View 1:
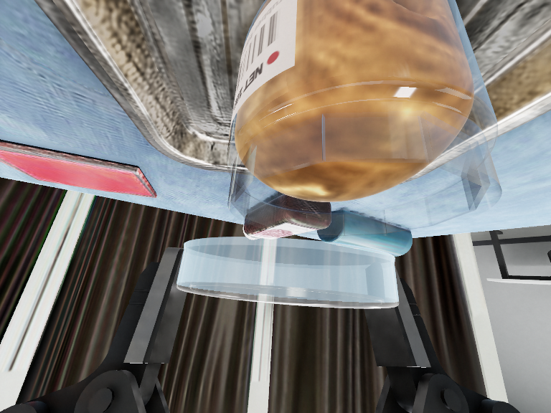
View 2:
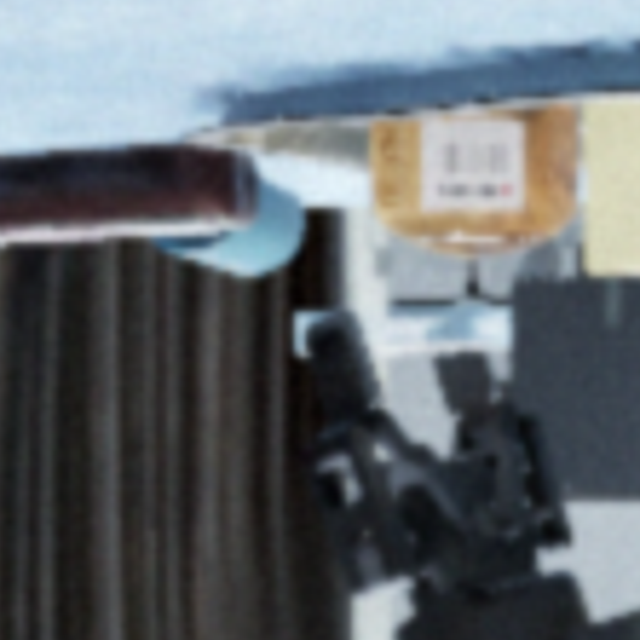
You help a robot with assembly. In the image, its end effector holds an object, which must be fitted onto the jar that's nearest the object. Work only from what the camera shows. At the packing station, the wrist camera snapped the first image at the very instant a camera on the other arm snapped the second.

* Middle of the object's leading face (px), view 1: [285, 256]
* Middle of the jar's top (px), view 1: [338, 215]
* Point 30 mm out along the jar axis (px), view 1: [342, 307]
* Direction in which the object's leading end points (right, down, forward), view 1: [0.07, -0.94, 0.34]
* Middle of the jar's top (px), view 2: [473, 277]
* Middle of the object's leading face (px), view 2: [402, 313]
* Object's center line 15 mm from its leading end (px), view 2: [403, 351]
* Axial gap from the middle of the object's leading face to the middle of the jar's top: 14 mm
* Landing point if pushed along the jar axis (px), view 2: [402, 278]
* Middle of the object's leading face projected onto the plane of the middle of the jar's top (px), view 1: [287, 226]

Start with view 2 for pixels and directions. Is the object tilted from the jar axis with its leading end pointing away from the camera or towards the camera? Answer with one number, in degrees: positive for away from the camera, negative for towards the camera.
1
